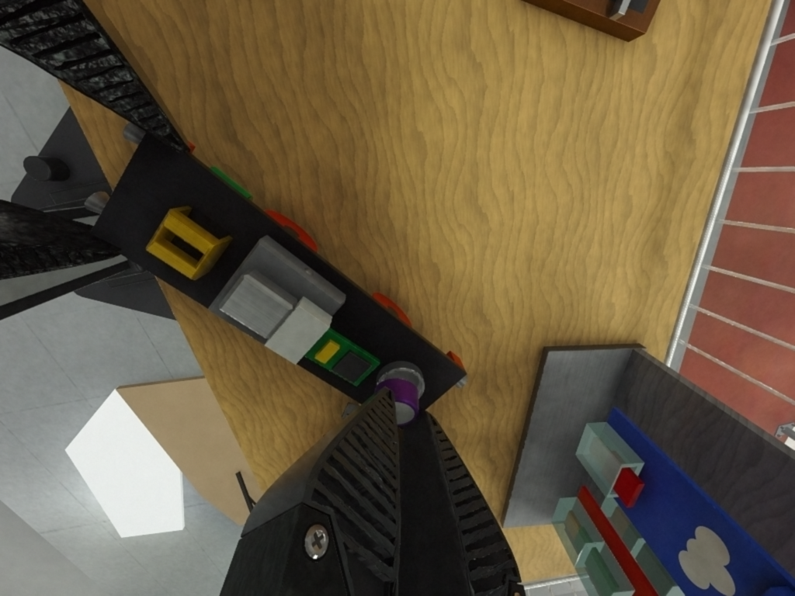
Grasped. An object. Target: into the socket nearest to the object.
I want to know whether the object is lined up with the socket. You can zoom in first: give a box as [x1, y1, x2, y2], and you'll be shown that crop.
[300, 270, 450, 420]
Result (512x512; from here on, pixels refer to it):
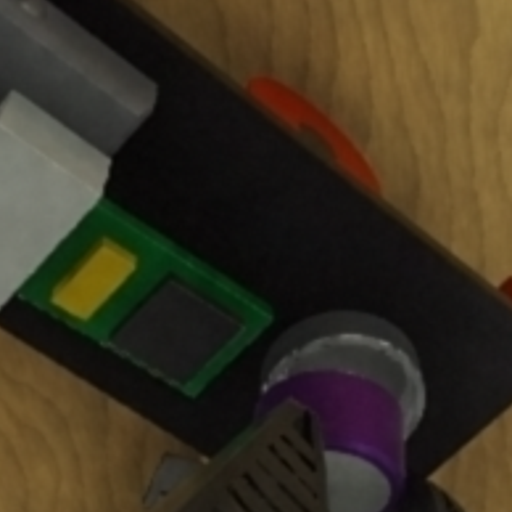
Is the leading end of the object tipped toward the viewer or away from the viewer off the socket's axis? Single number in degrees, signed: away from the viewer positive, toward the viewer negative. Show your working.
Leading end at x=329, y=415
10 mm back along its center line: x=325, y=490
If it were straight, that would be at x=336, y=477
The difference has a component of 13.2 px away from the viewer
At about 6.77 px/mm, that's 13.2 / 6.77 = 1.9 mm
Its back end leans asin(1.9 / 10) = 11° that way, so its leading end points toward the viewer
Final answer: -11
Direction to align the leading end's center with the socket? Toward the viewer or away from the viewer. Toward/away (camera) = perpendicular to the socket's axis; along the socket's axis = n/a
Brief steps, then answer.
Leading end at x=329, y=415, socket at x=343, y=403
Gap along the axis ≈ 14.8 mm
Pushed straight in, it lands at x=321, y=338
Its miss has a component of 67.2 px toward the viewer
Scale that way ≈ 5.88 px/mm
Offset = 67.2 / 5.88 = 11.4 mm
Final answer: Away
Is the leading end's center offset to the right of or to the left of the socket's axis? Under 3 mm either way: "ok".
ok
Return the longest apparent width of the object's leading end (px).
148
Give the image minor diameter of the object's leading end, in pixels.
93
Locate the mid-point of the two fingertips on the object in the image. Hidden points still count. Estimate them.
x=336, y=454
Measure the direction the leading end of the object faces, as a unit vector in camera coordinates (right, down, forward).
[0.04, -0.58, 0.81]
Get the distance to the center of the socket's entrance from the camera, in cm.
14.5 cm
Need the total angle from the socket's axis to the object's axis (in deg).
14
